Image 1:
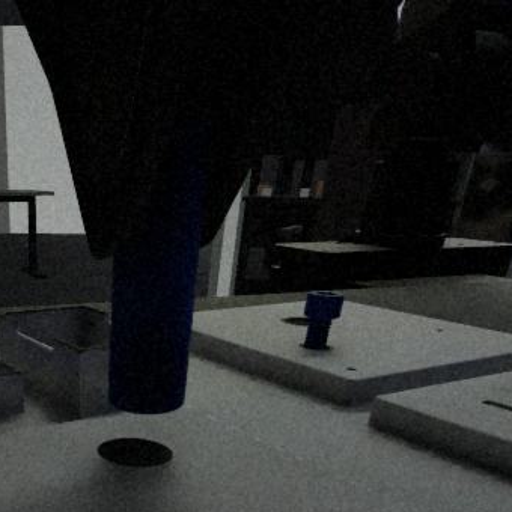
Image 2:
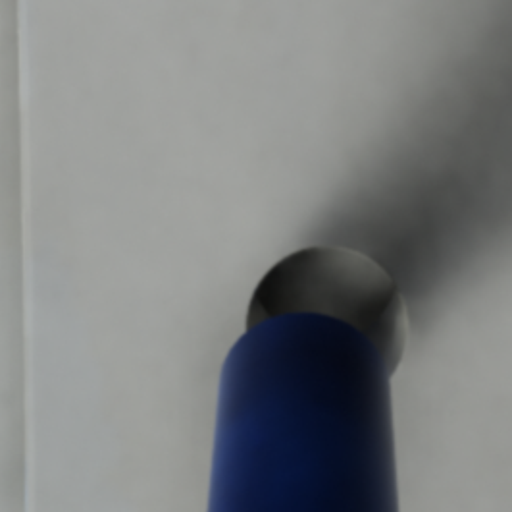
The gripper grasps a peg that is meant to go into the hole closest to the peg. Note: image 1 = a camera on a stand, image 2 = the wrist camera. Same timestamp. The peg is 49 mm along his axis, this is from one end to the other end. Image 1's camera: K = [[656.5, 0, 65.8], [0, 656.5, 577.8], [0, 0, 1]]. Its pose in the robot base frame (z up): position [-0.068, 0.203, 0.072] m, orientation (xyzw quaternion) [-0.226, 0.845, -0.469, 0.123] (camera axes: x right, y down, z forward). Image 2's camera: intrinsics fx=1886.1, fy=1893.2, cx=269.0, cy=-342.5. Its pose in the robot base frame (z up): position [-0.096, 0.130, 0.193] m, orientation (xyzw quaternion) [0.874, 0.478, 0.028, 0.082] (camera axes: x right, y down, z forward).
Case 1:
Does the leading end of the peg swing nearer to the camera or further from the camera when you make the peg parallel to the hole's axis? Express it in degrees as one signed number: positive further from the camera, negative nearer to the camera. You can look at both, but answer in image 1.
0

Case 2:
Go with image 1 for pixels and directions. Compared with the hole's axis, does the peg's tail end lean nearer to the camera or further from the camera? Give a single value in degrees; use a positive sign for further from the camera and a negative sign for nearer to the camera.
0

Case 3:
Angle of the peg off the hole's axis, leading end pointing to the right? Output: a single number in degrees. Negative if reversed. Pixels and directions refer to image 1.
0

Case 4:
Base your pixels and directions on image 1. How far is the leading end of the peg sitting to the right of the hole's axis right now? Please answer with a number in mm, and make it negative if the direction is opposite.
1.4

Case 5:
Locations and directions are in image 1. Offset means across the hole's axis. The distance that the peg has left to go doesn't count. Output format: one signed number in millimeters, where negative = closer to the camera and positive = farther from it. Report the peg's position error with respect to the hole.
1.2

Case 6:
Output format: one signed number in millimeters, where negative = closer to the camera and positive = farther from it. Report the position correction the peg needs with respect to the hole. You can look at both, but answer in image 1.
-1.2
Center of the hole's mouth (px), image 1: [135, 451]
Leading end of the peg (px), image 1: [145, 403]
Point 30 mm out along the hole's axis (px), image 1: [145, 303]
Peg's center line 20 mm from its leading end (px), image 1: [152, 301]
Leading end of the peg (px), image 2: [304, 386]
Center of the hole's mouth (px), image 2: [324, 328]
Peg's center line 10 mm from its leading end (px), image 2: [304, 448]
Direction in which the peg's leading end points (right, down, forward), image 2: [0.02, -0.16, 0.99]
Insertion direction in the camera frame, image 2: [0.03, -0.17, 0.99]
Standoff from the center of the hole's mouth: 10.2 mm
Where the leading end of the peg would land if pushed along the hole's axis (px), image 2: [305, 330]
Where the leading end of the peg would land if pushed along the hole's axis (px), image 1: [142, 449]

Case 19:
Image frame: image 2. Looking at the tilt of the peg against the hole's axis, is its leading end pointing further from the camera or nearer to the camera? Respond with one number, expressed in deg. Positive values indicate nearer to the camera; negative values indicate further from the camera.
0
